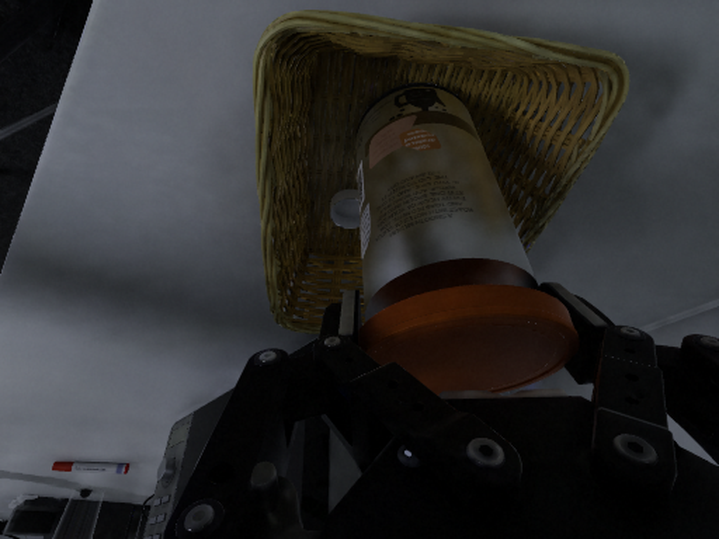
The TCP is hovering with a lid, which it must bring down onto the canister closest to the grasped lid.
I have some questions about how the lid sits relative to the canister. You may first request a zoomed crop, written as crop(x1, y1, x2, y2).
crop(230, 140, 590, 500)
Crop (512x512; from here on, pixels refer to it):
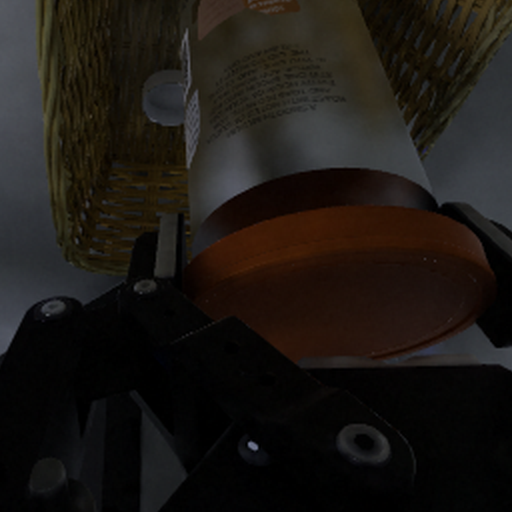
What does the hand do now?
Tilt the lid's rear end 3° toward the camera, pivoting on its leading end. Move the lid 12.6 mm away from the camera. Then guide it straight on.
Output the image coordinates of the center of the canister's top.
(313, 246)
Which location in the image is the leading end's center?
(323, 286)
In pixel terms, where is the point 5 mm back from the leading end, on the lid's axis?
(327, 304)
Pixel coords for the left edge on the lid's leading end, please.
(182, 307)
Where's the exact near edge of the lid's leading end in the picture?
(307, 210)
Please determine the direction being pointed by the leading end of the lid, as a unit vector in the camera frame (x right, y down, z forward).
[-0.03, -0.81, 0.59]
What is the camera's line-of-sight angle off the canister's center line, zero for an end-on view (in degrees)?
59°
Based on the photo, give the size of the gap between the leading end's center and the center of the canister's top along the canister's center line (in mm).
19.6 mm
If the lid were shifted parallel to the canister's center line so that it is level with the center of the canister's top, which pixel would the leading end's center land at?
(310, 223)
